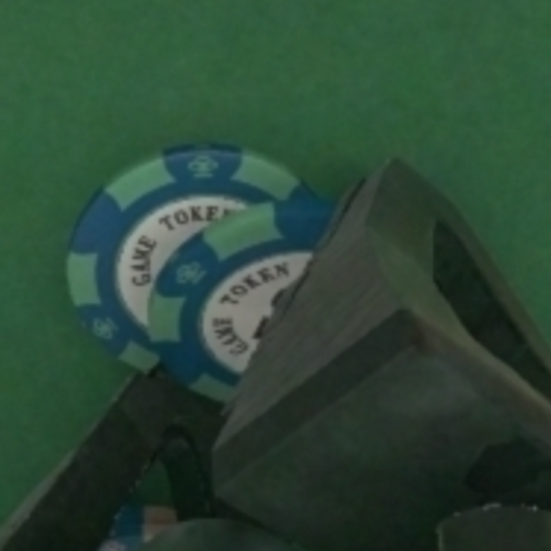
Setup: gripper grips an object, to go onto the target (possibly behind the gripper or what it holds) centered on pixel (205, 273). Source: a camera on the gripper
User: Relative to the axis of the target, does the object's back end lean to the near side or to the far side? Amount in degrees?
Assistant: 13.9 degrees to the far side
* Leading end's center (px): (292, 302)
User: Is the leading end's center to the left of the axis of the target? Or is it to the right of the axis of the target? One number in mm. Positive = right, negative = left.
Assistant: +11
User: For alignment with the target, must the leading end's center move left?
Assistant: Yes
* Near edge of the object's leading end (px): (277, 197)
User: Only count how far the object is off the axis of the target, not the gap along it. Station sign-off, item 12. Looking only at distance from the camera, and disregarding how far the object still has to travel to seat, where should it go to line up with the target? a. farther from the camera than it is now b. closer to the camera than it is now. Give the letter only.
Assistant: a
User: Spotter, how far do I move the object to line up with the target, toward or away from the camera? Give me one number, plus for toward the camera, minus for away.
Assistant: -1 mm
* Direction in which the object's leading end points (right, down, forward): [-0.15, -0.72, 0.68]
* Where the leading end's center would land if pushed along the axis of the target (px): (281, 254)
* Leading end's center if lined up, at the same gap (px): (211, 322)
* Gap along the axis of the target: 13 mm
